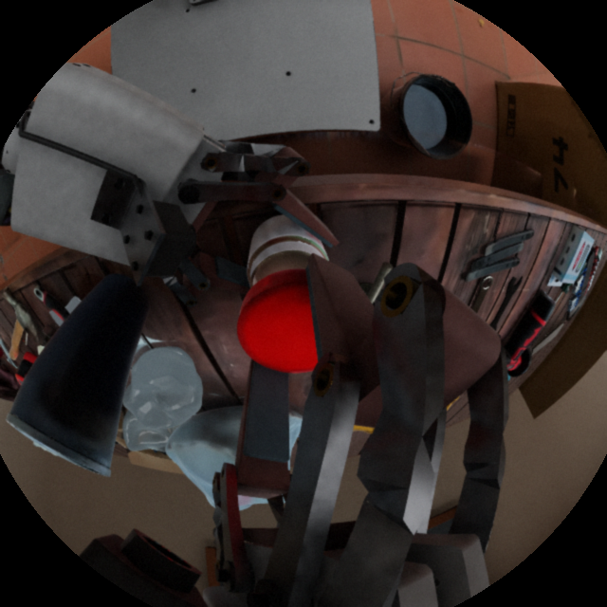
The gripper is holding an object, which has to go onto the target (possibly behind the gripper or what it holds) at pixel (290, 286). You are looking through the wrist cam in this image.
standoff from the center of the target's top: 34.2 mm
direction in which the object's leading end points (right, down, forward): [-0.07, -0.56, 0.83]
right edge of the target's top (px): (330, 281)
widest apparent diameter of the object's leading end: 110 px
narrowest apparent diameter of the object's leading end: 88 px
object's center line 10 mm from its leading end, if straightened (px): (298, 333)
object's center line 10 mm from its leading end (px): (297, 332)

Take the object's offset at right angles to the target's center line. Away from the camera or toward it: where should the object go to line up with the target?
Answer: Away from it

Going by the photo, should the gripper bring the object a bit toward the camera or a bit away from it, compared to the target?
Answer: A bit away from the camera, 4.3 mm.
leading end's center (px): (296, 318)
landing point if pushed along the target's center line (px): (290, 280)
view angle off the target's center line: 36 degrees

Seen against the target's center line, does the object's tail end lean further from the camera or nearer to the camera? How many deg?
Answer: nearer, 6 degrees
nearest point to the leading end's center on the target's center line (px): (295, 325)
